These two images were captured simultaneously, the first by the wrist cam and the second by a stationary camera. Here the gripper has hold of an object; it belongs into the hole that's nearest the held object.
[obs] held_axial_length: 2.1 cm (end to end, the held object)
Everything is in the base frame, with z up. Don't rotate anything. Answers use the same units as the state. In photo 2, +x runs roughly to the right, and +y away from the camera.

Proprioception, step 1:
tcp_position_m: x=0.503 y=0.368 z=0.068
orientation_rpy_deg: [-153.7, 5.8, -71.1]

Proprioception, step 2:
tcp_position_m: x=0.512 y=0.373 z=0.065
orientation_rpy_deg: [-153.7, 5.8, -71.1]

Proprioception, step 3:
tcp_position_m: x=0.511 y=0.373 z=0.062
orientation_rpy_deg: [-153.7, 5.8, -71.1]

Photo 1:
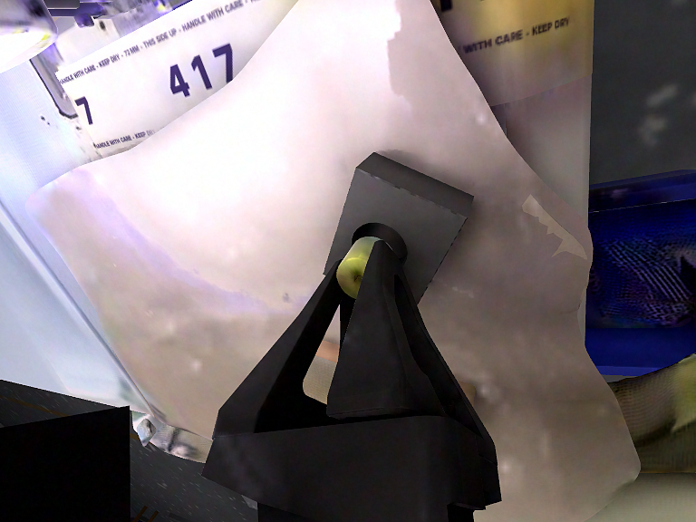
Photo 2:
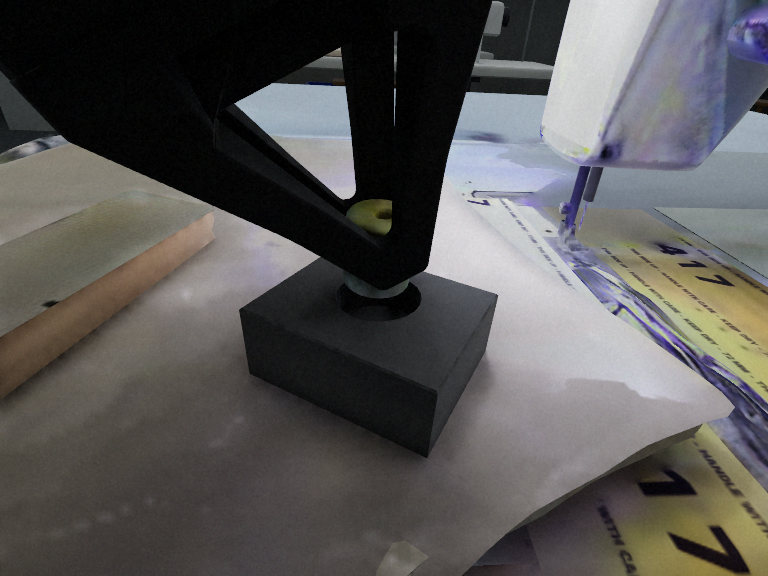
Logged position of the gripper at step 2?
x=0.512 y=0.373 z=0.065
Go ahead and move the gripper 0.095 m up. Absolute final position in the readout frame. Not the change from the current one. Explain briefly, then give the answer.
Now at x=0.511 y=0.373 z=0.062
Move by x=0.000 y=0.000 z=0.095
x: 0.511 + 0.000 = 0.511
y: 0.373 + 0.000 = 0.373
z: 0.062 + 0.095 = 0.157
Answer: x=0.511 y=0.373 z=0.157
